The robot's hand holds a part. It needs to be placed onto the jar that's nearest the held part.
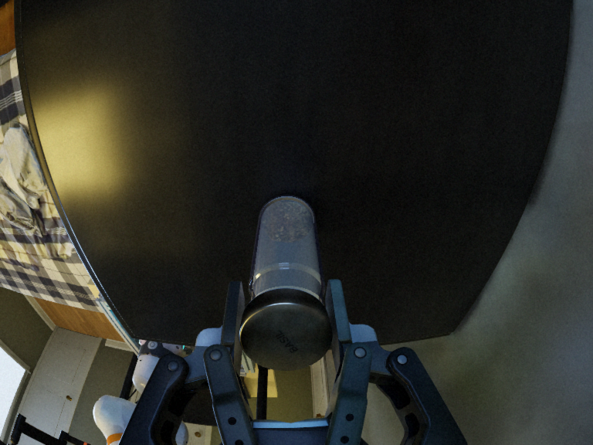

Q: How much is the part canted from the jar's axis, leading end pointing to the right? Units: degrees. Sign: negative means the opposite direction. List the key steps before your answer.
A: Leading end at (285, 323)
10 mm back along its center line: (285, 336)
If it were straight, that would be at (285, 340)
The difference has a component of 0.3 px to the right
At about 2.06 px/mm, that's 0.3 / 2.06 = 0.1 mm
Its rear end leans asin(0.1 / 10) = 1° that way, so its leading end points to the left
Answer: -1
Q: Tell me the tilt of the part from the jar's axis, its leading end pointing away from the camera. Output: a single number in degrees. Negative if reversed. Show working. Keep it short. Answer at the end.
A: Leading end at (285, 323)
10 mm back along its center line: (285, 336)
If it were straight, that would be at (285, 340)
The difference has a component of 3.1 px nearer to the camera
At about 1.02 px/mm, that's 3.1 / 1.02 = 3.0 mm
Its rear end leans asin(3.0 / 10) = 17° that way, so its leading end points further from the camera
Answer: 17
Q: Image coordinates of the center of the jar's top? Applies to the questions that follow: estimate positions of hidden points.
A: (286, 293)
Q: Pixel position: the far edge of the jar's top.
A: (286, 315)
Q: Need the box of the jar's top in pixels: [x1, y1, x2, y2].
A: [250, 266, 324, 314]
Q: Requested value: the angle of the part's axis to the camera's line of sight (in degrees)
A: 39 deg
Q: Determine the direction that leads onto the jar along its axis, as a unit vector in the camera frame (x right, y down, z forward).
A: [-0.03, -0.57, 0.82]
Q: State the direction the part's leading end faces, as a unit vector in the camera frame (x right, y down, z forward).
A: [-0.05, -0.30, 0.95]
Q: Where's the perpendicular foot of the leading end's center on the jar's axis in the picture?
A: (287, 323)
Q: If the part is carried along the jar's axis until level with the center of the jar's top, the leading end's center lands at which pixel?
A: (285, 293)
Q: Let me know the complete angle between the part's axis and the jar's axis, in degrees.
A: 17 deg
